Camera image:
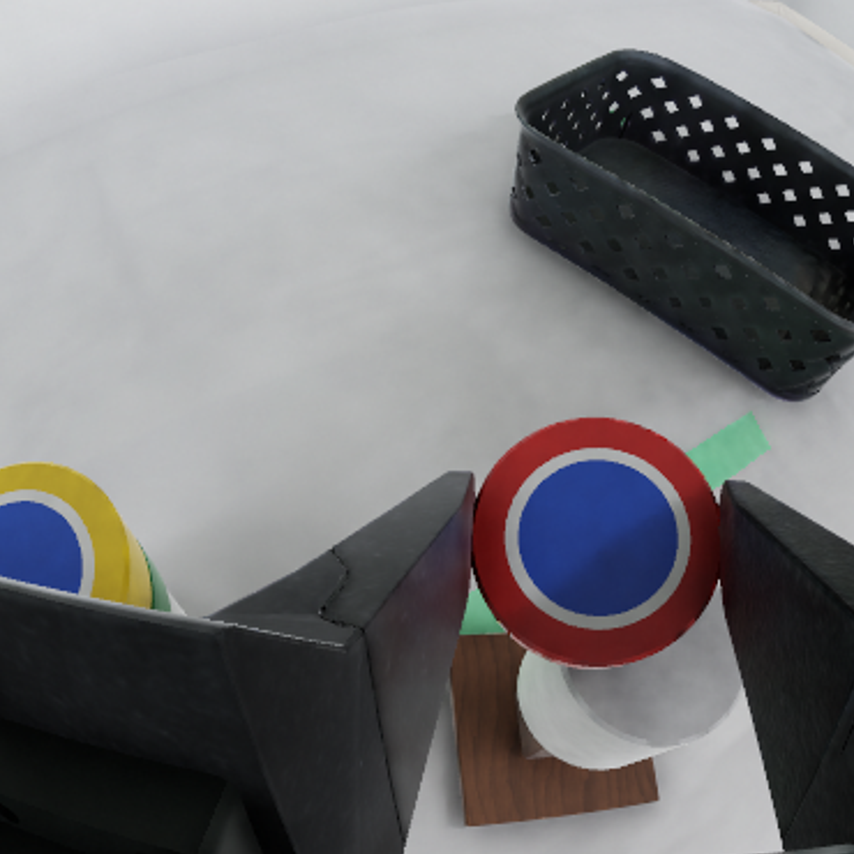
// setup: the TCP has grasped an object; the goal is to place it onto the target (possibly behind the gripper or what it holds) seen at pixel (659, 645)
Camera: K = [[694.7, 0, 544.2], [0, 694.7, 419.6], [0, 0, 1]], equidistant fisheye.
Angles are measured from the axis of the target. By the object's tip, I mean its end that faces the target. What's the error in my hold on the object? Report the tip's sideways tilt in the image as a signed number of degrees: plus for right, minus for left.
11.4°

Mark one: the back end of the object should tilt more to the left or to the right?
right

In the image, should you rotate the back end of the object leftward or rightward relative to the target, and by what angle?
Rightward, 11.4°

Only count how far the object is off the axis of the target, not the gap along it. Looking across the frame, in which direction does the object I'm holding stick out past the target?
To the left.

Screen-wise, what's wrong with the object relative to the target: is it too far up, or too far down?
It's too far up on the screen.

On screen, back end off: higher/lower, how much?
Lower, 12.4°

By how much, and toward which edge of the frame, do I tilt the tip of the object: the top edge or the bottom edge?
12.4° toward the bottom edge
